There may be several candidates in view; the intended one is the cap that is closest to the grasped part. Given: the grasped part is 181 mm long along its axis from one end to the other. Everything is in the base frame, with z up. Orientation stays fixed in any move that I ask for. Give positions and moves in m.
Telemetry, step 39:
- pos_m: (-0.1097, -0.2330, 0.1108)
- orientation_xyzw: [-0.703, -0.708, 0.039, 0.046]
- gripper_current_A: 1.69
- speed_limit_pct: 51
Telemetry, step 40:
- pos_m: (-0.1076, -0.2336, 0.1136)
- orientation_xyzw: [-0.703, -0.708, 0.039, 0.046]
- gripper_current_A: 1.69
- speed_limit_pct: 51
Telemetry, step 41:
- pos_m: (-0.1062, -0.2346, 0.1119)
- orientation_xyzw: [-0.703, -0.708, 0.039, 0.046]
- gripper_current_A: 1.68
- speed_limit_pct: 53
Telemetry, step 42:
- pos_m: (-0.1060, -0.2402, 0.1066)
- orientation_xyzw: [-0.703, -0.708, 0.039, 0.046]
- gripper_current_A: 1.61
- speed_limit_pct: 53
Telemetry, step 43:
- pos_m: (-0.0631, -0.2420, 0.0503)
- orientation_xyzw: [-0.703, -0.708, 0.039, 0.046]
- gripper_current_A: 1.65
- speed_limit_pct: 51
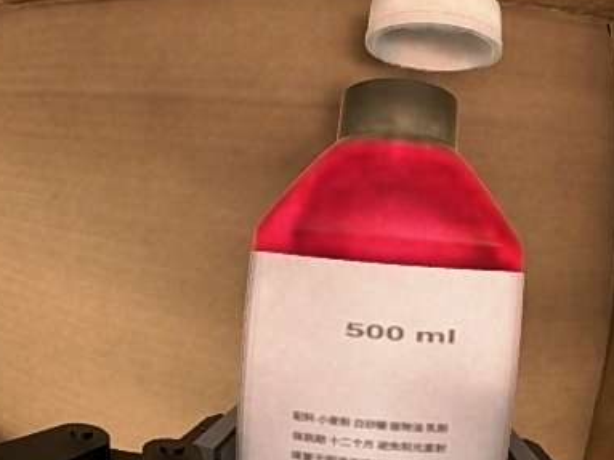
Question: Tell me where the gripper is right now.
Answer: (-0.0631, -0.2420, 0.0503)
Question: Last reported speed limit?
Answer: 51%
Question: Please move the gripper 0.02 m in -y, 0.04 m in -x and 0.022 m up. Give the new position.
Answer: (-0.1031, -0.2620, 0.0723)
